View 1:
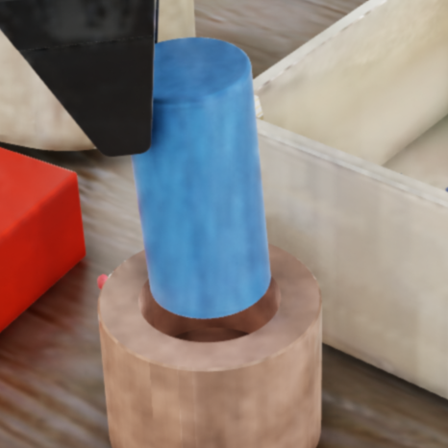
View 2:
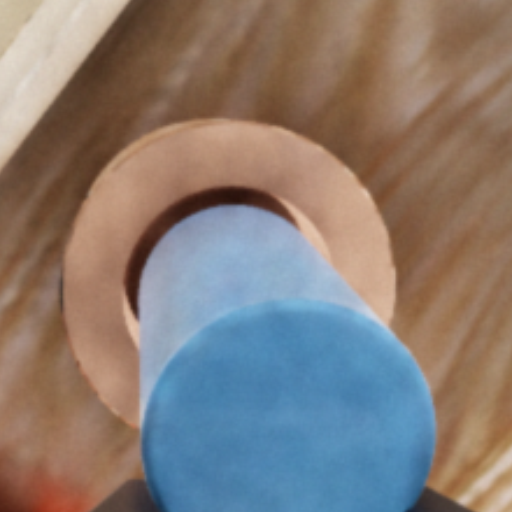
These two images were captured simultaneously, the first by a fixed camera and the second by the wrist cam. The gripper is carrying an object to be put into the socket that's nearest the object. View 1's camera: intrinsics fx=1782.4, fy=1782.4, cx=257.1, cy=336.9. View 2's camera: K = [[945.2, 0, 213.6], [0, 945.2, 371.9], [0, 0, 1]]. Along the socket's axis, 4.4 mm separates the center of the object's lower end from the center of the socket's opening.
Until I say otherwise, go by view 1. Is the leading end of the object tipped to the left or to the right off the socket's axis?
right

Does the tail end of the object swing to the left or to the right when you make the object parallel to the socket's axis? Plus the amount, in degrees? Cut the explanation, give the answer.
right, 3.2°
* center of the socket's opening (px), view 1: x=209, y=298
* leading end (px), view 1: x=210, y=283
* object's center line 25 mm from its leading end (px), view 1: x=201, y=197
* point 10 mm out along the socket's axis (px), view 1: x=208, y=265
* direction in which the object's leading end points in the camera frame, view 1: [0.07, 0.79, 0.61]
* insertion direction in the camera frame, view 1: [0.02, 0.78, 0.62]
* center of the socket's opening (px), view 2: x=230, y=295
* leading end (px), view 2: x=232, y=298
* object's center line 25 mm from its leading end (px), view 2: x=251, y=343
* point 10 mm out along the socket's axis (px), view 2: x=237, y=307
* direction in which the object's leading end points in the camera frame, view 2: [-0.08, -0.31, 0.95]
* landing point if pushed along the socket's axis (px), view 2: x=229, y=293
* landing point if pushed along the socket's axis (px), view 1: x=211, y=297

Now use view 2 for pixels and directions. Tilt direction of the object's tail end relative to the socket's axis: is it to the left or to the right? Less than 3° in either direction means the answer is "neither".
neither
